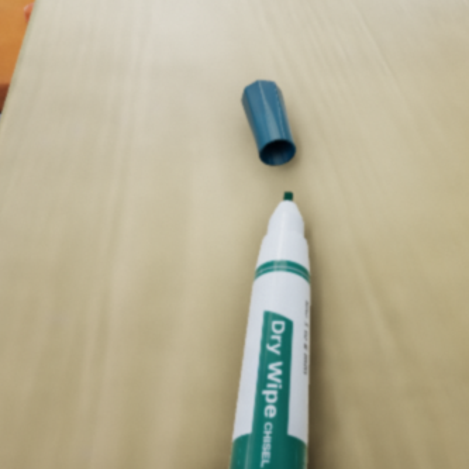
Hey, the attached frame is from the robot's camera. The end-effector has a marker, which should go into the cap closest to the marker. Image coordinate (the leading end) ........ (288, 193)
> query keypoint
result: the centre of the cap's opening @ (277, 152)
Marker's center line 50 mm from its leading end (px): (279, 313)
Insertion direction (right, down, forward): [-0.24, -0.71, 0.67]
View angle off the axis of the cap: 46.4°
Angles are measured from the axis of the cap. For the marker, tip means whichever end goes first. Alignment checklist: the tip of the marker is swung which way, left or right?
right
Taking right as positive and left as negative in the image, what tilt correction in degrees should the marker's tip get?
-14.2°
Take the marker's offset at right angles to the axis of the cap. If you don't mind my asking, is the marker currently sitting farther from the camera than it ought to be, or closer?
farther
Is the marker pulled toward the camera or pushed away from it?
pushed
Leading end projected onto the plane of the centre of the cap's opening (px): (278, 159)
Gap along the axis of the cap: 17.7 mm
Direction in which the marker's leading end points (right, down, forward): [0.02, -0.67, 0.74]
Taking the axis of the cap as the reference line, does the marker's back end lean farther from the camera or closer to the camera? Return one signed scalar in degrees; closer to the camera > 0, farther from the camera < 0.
7.1
